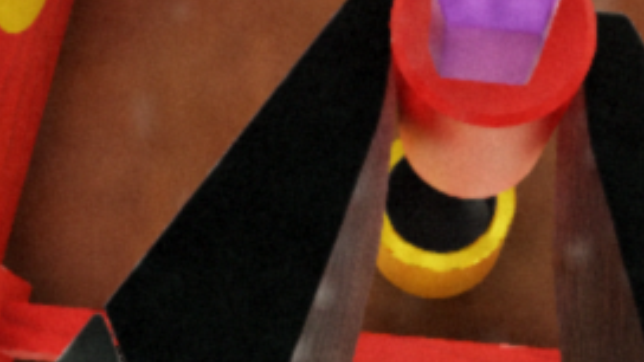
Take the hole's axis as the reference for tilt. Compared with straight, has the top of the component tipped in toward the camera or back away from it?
It has tipped 8 degrees in toward the camera.

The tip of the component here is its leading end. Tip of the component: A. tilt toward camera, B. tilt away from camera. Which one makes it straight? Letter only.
A

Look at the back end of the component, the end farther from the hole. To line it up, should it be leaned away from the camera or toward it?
Away

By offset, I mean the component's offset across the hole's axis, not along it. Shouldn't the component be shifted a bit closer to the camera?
No

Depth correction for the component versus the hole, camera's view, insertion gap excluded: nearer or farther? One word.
farther

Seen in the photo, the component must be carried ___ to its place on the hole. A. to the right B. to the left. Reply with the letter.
B

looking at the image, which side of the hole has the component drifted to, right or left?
right

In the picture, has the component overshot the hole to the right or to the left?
It has overshot to the right.
